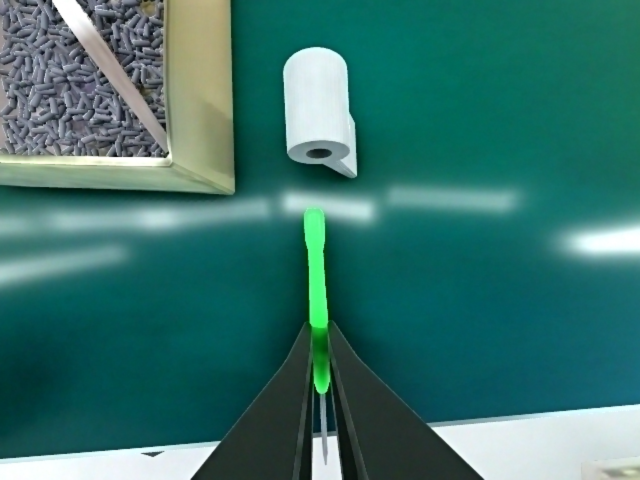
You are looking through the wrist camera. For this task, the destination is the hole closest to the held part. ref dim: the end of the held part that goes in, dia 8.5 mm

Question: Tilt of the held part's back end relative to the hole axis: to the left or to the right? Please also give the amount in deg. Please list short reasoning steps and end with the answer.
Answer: Leading end at (313,208)
50 mm back along its center line: (318,317)
If it were straight, that would be at (318,324)
The difference has a component of 0.2 px to the left
At about 2.25 px/mm, that's 0.2 / 2.25 = 0.1 mm
Its back end leans asin(0.1 / 50) = 0° that way
So: 0°
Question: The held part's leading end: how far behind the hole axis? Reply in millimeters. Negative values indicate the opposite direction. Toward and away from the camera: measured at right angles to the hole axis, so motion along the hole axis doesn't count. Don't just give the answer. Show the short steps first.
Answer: Leading end at (313,208), hole at (318,153)
Gap along the axis ≈ 17.7 mm
Pushed straight in, it lands at (311,166)
Its miss has a component of 12.3 px away from the viewer
Scale that way ≈ 0.88 px/mm
Offset = 12.3 / 0.88 = 14.0 mm
So: 14.0
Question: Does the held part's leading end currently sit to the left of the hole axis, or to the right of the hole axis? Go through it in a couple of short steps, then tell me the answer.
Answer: Leading end at (313,208), hole at (318,153)
Gap along the axis ≈ 17.7 mm
Pushed straight in, it lands at (311,166)
Its miss has a component of 7.7 px to the left
Scale that way ≈ 2.55 px/mm
Offset = 7.7 / 2.55 = 3.0 mm
So: Left
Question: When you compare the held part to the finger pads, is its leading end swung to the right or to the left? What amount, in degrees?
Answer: 0°
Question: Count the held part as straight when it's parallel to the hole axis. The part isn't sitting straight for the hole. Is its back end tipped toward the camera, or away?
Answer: Away
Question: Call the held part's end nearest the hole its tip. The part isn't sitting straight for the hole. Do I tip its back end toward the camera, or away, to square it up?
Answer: Toward
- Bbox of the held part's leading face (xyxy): [305, 207, 322, 208]
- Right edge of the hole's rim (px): (332,153)
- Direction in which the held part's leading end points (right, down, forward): [-0.04, -0.99, -0.16]
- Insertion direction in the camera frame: [-0.05, -1.00, -0.02]
